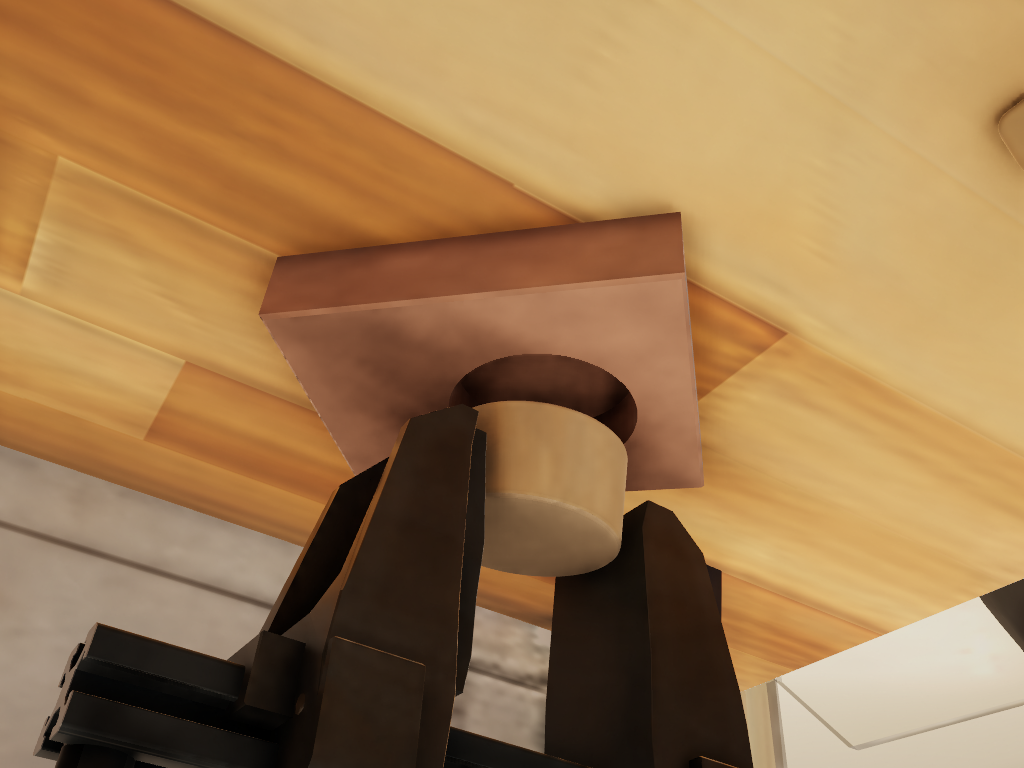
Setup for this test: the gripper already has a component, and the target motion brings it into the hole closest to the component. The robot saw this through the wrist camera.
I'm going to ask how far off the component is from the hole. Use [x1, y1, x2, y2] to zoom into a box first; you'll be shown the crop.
[340, 230, 670, 560]
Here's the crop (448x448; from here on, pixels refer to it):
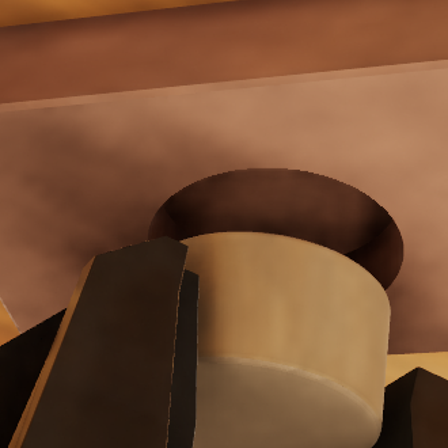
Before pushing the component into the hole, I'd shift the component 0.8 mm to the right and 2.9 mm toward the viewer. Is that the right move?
No. Tilt the component's back end 3.7° to the right and 6.1° toward the viewer, pivoting on its leading end. Then make that move, and push it straight in.
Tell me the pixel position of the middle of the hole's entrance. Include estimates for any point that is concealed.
[274, 251]
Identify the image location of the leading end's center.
[264, 296]
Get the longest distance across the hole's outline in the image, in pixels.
256 px
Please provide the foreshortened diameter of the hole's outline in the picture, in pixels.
155 px
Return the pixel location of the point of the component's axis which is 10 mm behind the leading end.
[253, 380]
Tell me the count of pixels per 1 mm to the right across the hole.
9.3
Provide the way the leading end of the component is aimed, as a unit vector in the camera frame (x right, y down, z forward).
[0.13, -0.83, 0.54]
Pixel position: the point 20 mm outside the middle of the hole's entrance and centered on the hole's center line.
[264, 414]
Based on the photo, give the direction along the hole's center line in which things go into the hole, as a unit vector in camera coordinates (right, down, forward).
[0.07, -0.77, 0.63]
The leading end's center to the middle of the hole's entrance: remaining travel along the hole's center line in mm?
3.9 mm
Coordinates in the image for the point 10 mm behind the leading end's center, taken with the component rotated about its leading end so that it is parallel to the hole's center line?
[259, 376]
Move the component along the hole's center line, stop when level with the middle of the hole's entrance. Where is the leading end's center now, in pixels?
[266, 267]
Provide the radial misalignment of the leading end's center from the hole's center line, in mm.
3.0 mm
